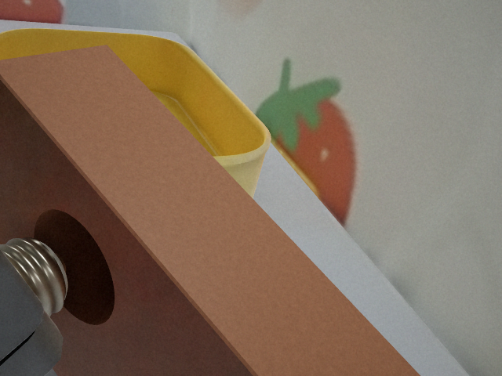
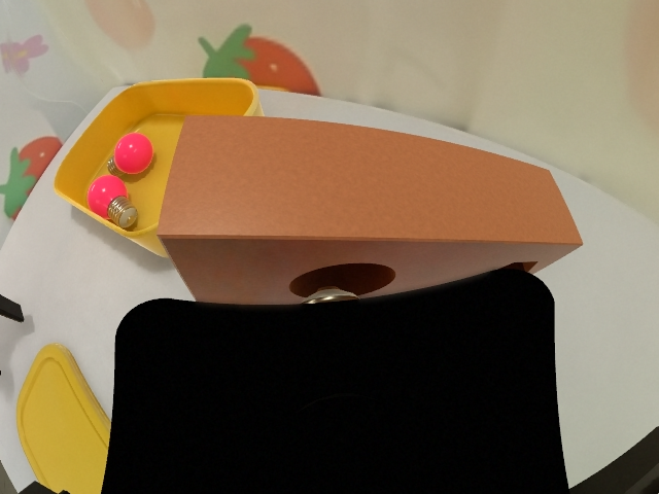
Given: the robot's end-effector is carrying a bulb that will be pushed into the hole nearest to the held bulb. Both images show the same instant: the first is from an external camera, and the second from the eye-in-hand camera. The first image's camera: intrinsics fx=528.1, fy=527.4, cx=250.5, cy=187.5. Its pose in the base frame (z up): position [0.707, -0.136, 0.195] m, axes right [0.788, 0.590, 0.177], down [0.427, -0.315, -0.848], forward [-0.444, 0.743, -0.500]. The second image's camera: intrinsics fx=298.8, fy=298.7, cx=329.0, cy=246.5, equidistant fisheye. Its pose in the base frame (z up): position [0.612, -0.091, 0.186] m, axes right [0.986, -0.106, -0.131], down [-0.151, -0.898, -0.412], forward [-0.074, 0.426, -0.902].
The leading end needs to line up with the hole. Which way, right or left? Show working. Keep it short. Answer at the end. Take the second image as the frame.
Leading end at (327, 287), hole at (342, 284)
Gap along the axis ≈ 0.0 mm
Pushed straight in, it lands at (327, 287)
Its miss has a component of 15.4 px left
Scale that way ≈ 2.89 px/mm
Offset = 15.4 / 2.89 = 5.3 mm
Answer: right
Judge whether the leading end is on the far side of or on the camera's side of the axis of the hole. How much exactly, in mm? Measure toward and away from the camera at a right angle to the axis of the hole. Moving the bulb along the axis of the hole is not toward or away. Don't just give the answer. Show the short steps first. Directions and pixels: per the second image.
The second image: leading end at (327, 287), hole at (342, 284)
The first image: leading end at (60, 262), hole at (72, 268)
Let g be the gap along the axis, d the offset away from the second image's camera, and s the offset to the right in the second image
s ≈ -5.3 mm
In the second image it looks 0.5 mm out along the axis: 0.95 g + 0.31 d + 0.01 s = 0.5
In the first image it looks -3.2 mm across the axis (down is positive): 0.62 d + 0.78 s = -3.2
Solving: g = 0.1 mm, d = 1.5 mm
Answer: far side, 1.5 mm
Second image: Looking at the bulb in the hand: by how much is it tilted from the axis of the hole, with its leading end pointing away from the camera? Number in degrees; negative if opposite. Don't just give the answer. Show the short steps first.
Leading end at (327, 287)
10 mm back along its center line: (330, 315)
If it were straight, that would be at (330, 315)
The difference has a component of 0.3 px away from the camera
At about 0.62 px/mm, that's 0.3 / 0.62 = 0.5 mm
Its back end leans asin(0.5 / 10) = 3° that way, so its leading end points towards the camera
Answer: -3
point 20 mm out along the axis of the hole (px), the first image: (8, 300)
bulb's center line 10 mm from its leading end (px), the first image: (30, 278)
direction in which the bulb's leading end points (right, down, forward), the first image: [0.60, -0.36, 0.72]
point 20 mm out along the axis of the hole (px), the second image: (350, 341)
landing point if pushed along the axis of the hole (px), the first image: (60, 262)
